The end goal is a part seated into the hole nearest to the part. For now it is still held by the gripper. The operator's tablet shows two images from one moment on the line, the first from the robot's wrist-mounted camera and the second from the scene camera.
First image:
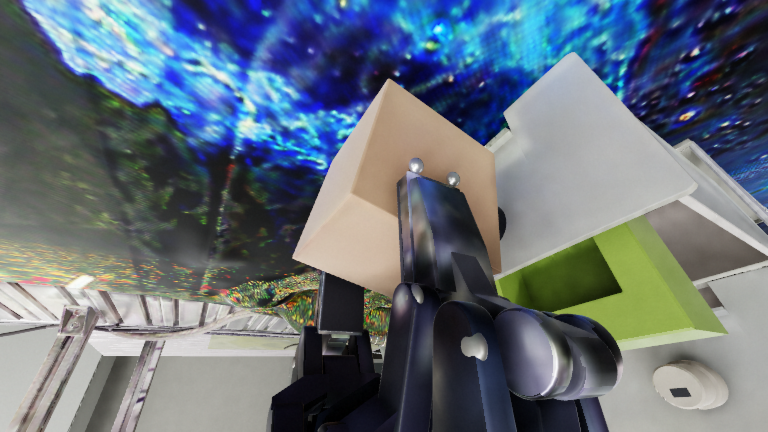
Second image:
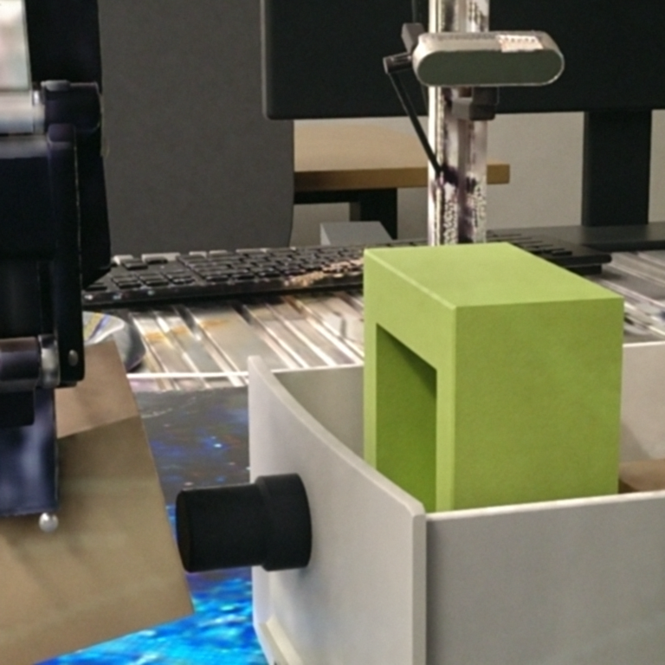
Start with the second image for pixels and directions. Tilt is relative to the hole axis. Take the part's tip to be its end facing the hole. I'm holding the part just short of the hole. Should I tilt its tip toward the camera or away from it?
Away from the camera.

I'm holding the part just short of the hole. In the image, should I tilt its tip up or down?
Down

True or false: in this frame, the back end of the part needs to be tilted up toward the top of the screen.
True
